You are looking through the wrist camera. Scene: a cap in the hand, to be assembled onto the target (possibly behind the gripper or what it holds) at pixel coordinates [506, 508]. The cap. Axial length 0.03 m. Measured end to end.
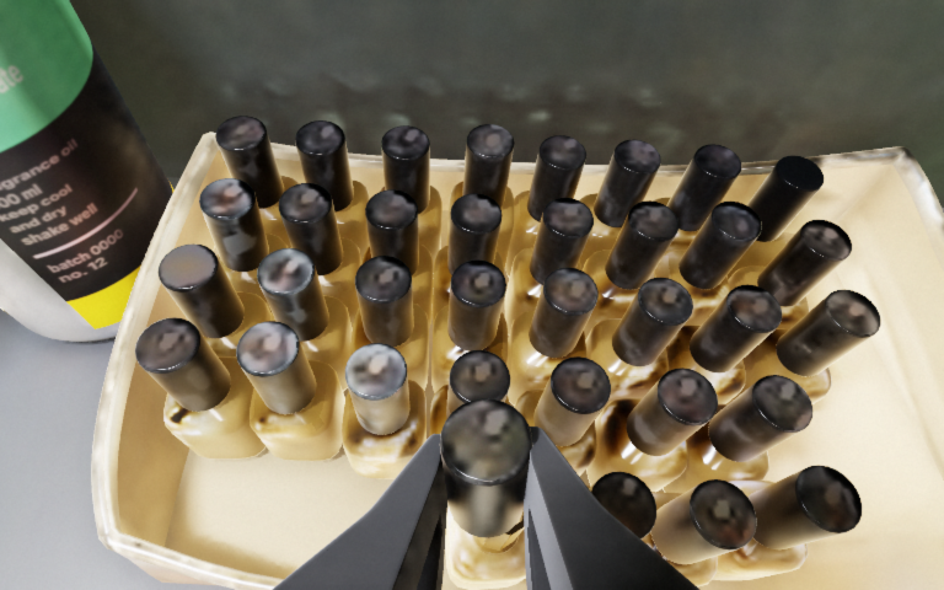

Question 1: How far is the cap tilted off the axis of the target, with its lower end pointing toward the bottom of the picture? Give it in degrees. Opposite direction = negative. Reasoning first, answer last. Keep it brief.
Lower end at (486, 499)
20 mm back along its center line: (486, 460)
If it were straight, that would be at (496, 476)
The difference has a component of 15.3 px toward the top of the picture
At about 5.64 px/mm, that's 15.3 / 5.64 = 2.7 mm
Its top leans asin(2.7 / 20) = 8° that way, so its lower end points toward the bottom of the picture
Answer: +8
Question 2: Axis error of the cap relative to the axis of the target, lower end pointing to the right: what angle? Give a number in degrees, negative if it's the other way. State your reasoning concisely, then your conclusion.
Lower end at (486, 499)
20 mm back along its center line: (486, 460)
If it were straight, that would be at (496, 476)
The difference has a component of 9.6 px to the left
At about 5.57 px/mm, that's 9.6 / 5.57 = 1.7 mm
Its top leans asin(1.7 / 20) = 5° that way, so its lower end points to the right
Answer: +5
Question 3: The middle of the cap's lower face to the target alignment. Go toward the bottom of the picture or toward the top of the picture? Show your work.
Lower end at (486, 499), target at (506, 508)
Gap along the axis ≈ 16.3 mm
Pushed straight on, it lands at (480, 514)
Its miss has a component of 7.2 px toward the bottom of the picture
Scale that way ≈ 4.53 px/mm
Offset = 7.2 / 4.53 = 1.6 mm
Answer: Up
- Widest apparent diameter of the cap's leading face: 77 px
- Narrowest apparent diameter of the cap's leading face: 76 px
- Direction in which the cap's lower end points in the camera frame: [0.02, 0.62, 0.78]
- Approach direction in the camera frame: [-0.07, 0.51, 0.86]
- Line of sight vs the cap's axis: 19°
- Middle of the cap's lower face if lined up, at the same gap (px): (515, 492)
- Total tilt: 9°
